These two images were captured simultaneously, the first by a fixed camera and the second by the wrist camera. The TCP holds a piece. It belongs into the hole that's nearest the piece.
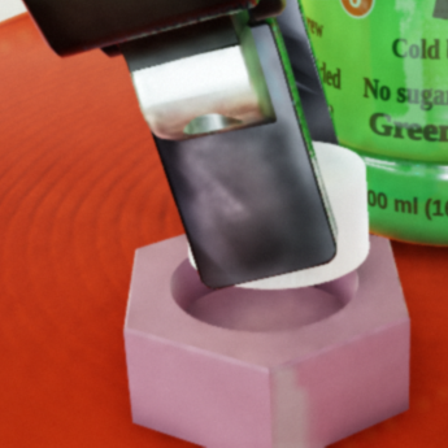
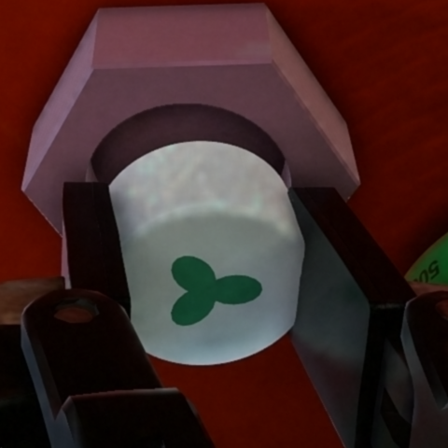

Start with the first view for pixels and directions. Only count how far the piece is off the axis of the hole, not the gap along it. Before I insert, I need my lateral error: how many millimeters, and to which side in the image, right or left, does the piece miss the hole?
2.7 mm, right
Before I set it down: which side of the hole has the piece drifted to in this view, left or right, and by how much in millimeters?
Right, 2.7 millimeters
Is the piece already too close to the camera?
No
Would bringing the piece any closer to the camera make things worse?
No
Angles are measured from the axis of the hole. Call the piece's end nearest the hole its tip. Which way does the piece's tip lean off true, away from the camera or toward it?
Toward
